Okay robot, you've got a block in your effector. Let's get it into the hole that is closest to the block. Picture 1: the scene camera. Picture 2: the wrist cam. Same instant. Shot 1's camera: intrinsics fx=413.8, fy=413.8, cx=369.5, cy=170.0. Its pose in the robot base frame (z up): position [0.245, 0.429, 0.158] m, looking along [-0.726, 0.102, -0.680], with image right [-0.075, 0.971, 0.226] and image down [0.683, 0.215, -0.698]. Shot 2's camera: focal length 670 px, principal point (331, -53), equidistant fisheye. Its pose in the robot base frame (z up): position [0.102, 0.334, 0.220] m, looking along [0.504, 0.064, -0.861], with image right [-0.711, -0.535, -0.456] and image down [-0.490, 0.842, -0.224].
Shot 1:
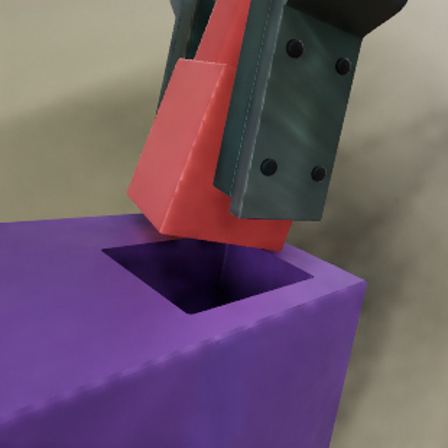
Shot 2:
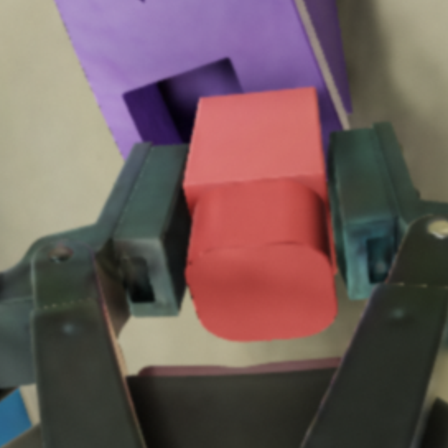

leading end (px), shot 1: (203, 222)
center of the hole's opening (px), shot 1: (213, 264)
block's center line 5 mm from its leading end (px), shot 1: (210, 204)
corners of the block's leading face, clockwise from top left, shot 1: (125, 193), (233, 215), (282, 252), (159, 233)
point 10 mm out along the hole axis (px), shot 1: (221, 221)
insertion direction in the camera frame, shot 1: [-0.22, 0.97, 0.12]
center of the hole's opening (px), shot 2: (197, 129)
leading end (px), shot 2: (264, 141)
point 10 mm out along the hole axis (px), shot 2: (192, 143)
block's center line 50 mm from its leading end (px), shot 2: (263, 268)
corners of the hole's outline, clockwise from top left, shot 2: (120, 93), (229, 56), (273, 163), (168, 196)
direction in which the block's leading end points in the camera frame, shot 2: [-0.08, -0.29, 0.95]
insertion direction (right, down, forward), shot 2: [-0.06, -0.10, 0.99]
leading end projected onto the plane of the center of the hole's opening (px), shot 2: (265, 137)
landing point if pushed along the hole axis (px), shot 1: (201, 235)
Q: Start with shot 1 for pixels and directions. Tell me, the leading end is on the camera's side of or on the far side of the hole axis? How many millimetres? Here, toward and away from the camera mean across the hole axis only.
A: far side, 18.7 mm
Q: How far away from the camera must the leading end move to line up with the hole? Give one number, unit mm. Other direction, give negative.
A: -18.7
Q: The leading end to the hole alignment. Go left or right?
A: right
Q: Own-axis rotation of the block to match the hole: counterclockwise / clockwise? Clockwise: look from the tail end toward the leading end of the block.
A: counterclockwise
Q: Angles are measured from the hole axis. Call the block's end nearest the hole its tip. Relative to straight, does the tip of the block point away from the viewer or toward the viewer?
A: toward
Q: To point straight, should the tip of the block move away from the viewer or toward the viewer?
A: away
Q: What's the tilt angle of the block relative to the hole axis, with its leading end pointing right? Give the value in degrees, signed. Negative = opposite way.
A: -10
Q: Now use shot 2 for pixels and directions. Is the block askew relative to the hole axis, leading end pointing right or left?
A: left
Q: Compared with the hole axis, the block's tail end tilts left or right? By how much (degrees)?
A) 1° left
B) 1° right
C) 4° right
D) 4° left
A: C
